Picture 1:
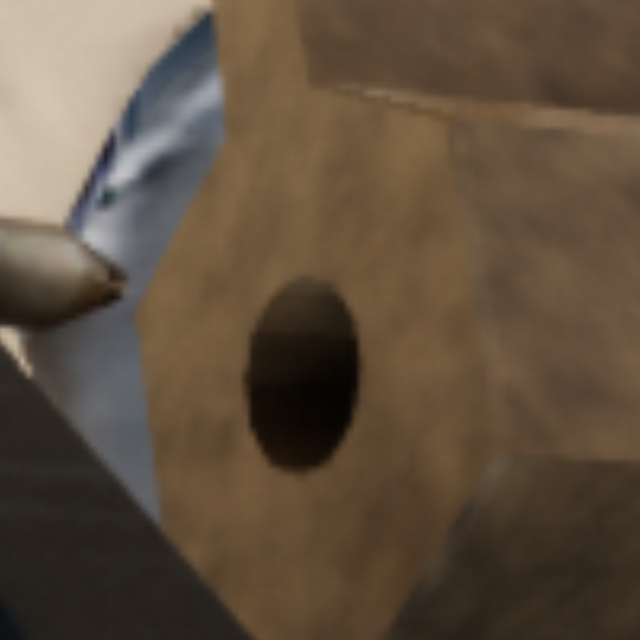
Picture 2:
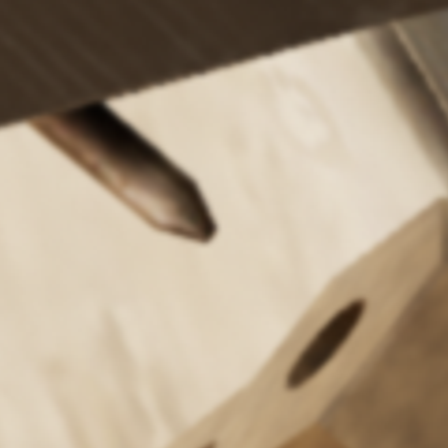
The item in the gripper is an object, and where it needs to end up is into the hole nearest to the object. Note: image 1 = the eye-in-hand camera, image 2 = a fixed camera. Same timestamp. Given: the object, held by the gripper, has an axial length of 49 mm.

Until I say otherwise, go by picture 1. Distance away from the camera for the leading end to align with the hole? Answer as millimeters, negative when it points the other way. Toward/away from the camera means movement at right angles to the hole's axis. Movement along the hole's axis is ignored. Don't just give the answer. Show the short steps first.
Picture 1: leading end at (118, 285), hole at (301, 375)
Picture 2: leading end at (212, 236), hole at (324, 344)
Let g be the gap along the axis, d the offset away from picture 1's camera, and s the offset downward in picture 1
s ≈ -2.8 mm
In picture 1 it looks 6.7 mm out along the axis: 0.83 g + 0.56 d + 0.01 s = 6.7
In picture 2 it looks -0.5 mm across the axis (down is positive): 0.93 d - 0.37 s = -0.5
Solving: g = 9.2 mm, d = -1.7 mm
=> 1.7
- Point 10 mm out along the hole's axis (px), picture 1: (70, 358)
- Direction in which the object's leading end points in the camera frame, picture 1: [0.91, 0.12, 0.40]
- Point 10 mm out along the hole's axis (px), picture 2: (203, 240)
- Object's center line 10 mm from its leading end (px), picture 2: (88, 132)
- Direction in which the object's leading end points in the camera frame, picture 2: [0.75, 0.63, 0.22]
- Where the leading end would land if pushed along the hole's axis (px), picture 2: (321, 331)
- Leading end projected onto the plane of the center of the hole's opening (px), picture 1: (333, 303)
